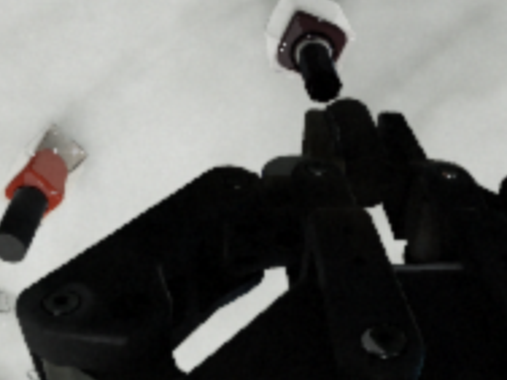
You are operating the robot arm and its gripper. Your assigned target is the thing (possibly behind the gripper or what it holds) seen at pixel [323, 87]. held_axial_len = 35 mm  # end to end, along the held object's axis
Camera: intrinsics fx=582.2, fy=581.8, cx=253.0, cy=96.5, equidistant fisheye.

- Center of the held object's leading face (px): [345, 121]
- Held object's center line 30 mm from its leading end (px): [361, 175]
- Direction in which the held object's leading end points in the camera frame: [-0.02, -0.44, 0.90]
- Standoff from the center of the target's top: 20.9 mm
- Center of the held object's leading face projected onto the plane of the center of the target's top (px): [335, 92]
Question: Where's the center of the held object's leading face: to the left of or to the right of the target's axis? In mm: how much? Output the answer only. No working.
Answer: Right, 3.1 mm
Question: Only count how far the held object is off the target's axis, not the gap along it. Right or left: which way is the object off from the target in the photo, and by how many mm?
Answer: Right, 3.1 mm
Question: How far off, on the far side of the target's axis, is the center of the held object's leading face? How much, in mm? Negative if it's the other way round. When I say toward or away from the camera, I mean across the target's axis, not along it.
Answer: 3.4
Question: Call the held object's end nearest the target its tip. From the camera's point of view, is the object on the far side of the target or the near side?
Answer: The far side
